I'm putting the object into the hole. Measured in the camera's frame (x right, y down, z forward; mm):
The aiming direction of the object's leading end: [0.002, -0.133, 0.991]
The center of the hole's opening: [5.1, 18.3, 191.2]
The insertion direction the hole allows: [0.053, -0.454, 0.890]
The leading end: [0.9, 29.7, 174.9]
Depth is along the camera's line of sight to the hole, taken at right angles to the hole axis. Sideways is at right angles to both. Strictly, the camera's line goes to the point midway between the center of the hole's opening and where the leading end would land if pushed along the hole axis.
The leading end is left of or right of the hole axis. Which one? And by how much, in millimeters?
3 mm left
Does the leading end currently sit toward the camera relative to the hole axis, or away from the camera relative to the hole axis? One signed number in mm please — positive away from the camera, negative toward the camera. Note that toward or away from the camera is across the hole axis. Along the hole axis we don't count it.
3
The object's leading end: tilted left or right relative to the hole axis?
Left
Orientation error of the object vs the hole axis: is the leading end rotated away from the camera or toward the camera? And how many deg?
20° away
